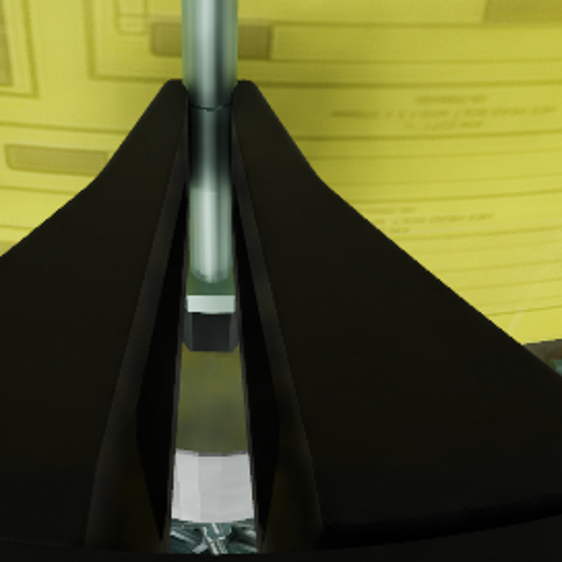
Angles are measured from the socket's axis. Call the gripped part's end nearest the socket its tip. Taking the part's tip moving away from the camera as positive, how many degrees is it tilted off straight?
-5°
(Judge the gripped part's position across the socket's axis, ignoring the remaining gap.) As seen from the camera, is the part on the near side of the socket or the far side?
near
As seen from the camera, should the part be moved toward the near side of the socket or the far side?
far
